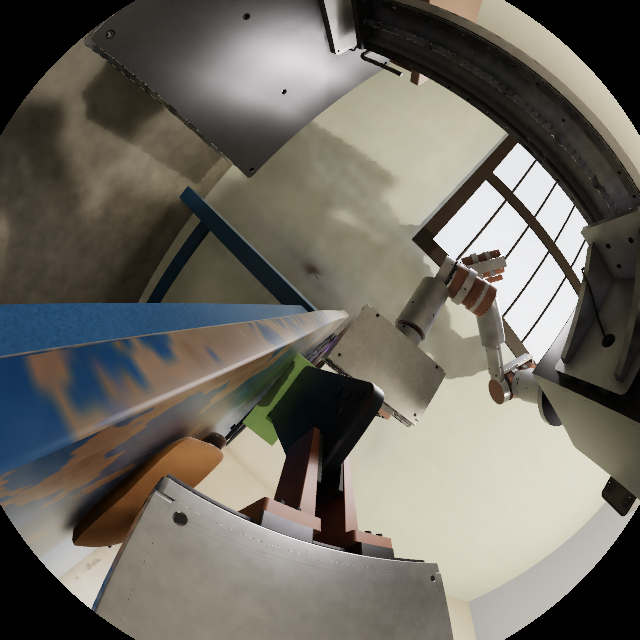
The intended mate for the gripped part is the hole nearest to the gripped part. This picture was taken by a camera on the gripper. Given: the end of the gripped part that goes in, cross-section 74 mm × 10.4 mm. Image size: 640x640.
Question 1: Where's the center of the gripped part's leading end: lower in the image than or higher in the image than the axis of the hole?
higher

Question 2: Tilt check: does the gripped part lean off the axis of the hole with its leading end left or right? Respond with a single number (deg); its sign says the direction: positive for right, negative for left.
-9

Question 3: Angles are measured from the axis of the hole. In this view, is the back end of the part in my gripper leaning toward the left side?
No

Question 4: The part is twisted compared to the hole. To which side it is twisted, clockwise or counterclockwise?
Counterclockwise

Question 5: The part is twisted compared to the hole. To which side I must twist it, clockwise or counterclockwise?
Clockwise

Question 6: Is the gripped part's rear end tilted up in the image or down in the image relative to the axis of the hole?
down
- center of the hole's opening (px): (287, 397)
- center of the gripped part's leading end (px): (290, 392)
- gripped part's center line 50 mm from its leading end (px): (299, 401)
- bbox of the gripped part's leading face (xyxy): [271, 368, 309, 415]
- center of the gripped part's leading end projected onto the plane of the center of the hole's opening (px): (290, 392)
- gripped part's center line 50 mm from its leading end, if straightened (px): (291, 393)
